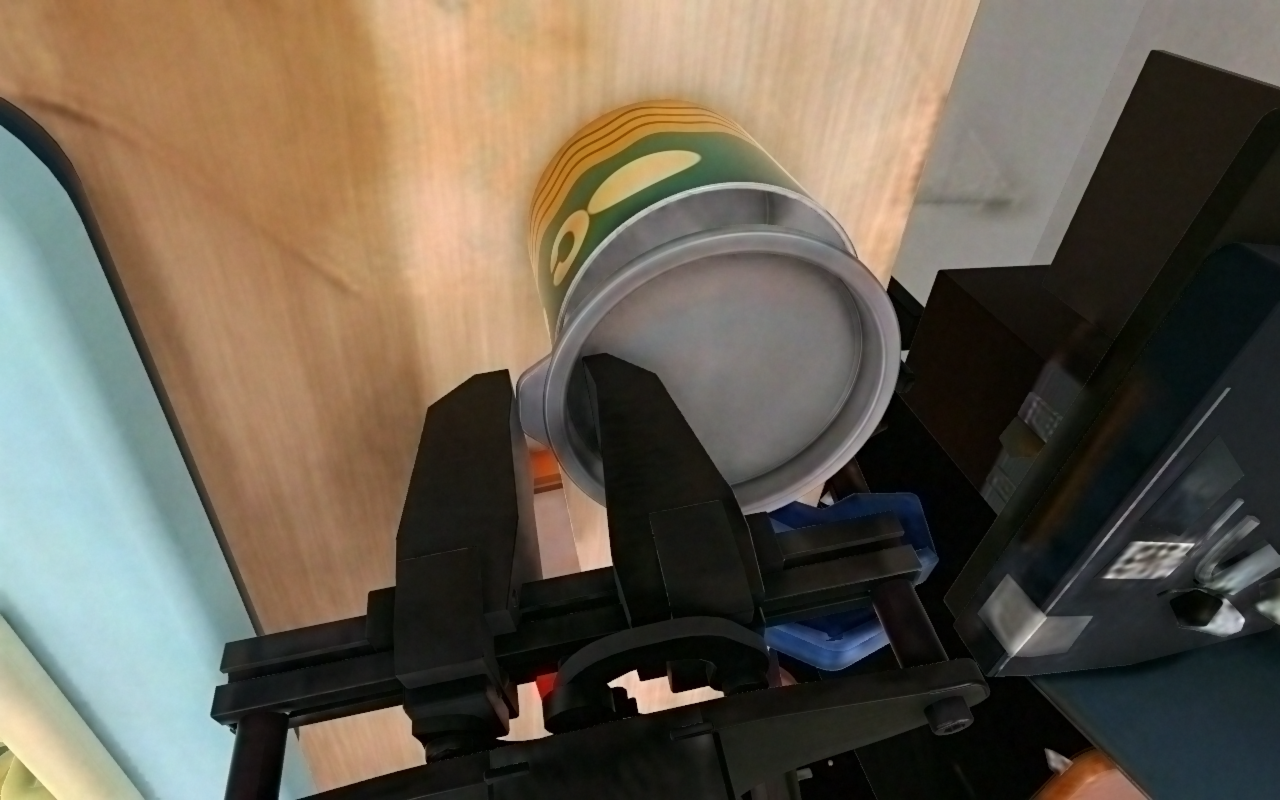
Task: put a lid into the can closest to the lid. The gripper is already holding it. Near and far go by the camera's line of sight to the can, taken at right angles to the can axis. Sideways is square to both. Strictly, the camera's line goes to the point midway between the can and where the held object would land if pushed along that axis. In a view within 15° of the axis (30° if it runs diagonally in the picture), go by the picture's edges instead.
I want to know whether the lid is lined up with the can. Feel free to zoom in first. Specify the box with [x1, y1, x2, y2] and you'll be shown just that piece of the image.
[420, 30, 960, 570]
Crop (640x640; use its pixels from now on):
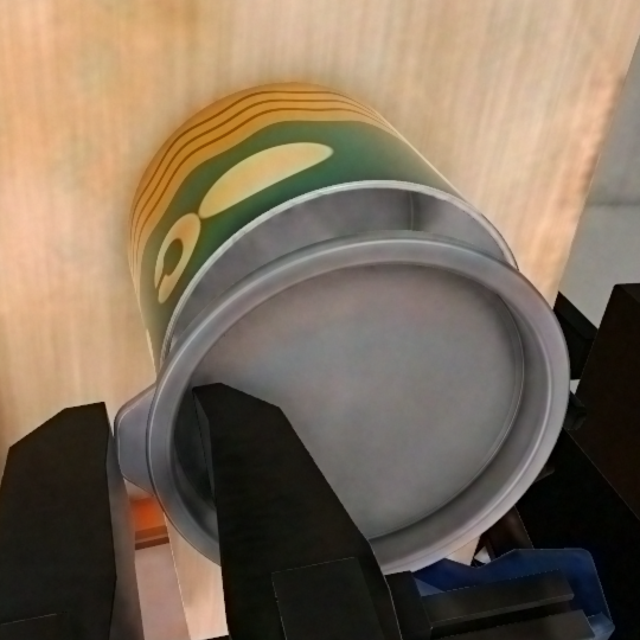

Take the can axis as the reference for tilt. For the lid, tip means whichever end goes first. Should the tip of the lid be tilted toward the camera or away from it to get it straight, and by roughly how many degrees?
Toward the camera, 3°

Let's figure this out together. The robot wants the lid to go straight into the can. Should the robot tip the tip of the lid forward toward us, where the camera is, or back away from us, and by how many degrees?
Forward toward us, 3 degrees.

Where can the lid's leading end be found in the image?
(349, 407)

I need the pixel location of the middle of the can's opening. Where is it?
(347, 363)

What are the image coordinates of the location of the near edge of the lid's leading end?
(272, 265)

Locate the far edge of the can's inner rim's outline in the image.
(406, 474)

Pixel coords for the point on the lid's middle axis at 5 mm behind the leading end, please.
(357, 425)

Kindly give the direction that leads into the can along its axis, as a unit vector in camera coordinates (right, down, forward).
[-0.23, -0.61, 0.76]

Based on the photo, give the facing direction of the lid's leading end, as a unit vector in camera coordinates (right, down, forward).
[-0.17, -0.60, 0.78]

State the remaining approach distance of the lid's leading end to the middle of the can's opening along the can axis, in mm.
9.9 mm

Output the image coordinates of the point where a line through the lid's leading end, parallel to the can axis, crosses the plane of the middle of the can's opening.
(331, 373)

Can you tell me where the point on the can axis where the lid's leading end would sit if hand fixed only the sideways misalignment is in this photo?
(365, 396)

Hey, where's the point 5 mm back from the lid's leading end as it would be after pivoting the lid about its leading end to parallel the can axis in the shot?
(359, 425)
